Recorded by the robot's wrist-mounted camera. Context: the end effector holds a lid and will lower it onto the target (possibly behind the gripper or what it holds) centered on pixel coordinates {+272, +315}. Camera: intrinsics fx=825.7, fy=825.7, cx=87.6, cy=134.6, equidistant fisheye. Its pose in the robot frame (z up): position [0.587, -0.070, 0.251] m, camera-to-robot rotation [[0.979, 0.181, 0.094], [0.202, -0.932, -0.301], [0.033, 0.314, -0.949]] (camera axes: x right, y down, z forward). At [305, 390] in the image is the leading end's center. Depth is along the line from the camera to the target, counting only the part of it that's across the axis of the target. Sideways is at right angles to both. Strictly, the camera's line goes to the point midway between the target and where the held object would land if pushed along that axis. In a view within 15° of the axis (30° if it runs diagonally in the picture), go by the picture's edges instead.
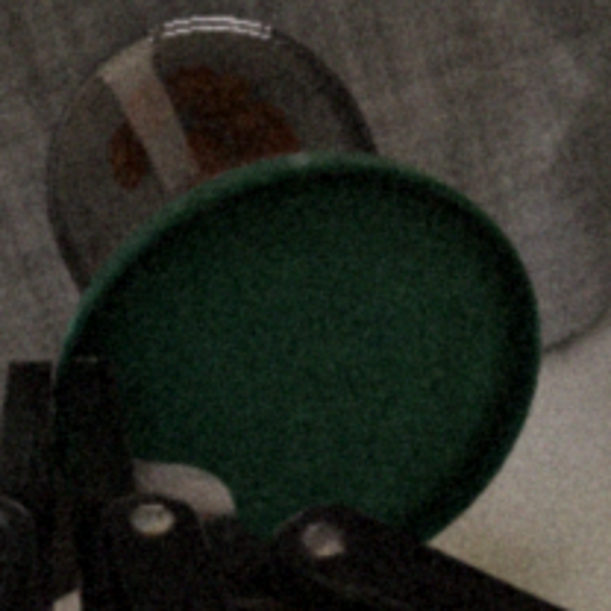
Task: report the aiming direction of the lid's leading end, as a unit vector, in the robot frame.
[0.02, -0.08, -1.00]

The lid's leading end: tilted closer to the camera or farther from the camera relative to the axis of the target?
Farther

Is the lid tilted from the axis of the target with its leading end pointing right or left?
Left

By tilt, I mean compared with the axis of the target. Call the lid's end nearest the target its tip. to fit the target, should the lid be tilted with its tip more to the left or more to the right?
right

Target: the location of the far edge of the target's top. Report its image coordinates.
[323, 431]

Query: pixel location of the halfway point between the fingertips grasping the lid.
[62, 413]

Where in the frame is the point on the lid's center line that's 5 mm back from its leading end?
[312, 404]

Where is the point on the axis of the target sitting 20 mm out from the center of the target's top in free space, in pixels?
[296, 370]

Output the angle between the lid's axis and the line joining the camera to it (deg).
36°

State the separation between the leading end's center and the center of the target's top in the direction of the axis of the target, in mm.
26 mm

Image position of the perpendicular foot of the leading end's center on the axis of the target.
[305, 390]

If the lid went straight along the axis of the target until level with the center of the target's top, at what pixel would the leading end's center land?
[271, 315]
